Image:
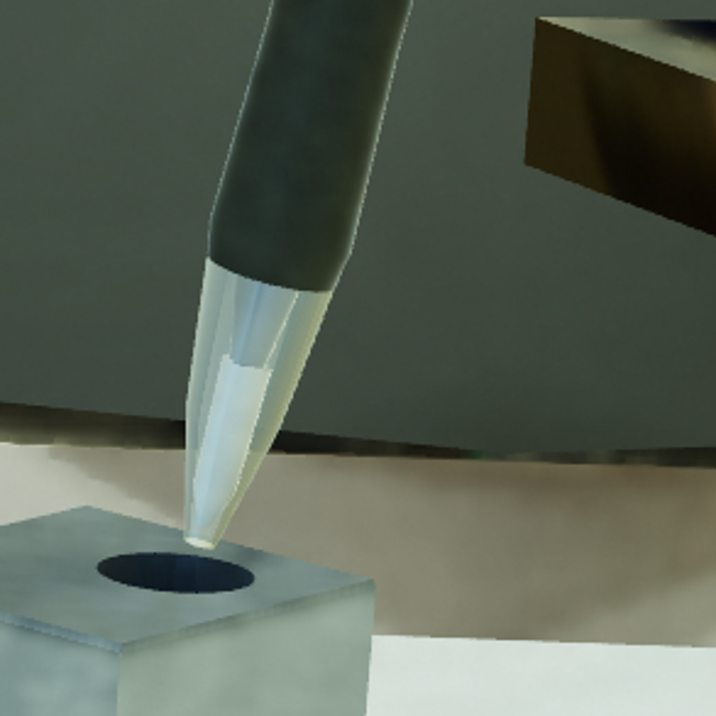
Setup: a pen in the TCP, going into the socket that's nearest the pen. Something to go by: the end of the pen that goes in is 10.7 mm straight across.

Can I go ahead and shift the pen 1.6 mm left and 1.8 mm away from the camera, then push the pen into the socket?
Not yet. That move goes the wrong way. Tilt the pen's top 10.1° left, pivoting on its lower end. Shift the pen 1.6 mm left and 1.8 mm towards the camera. Then slide it straight in.
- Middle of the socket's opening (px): [175, 572]
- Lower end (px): [199, 543]
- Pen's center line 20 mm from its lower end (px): [266, 289]
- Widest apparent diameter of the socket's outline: 160 px
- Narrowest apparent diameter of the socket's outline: 39 px
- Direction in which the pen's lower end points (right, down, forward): [-0.24, 0.95, 0.20]
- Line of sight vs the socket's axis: 75.8°
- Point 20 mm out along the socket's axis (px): [195, 311]
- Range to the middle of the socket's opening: 75.6 cm
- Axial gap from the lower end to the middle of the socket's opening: 2.0 mm
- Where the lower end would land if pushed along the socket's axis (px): [198, 568]
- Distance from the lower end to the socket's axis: 2.4 mm
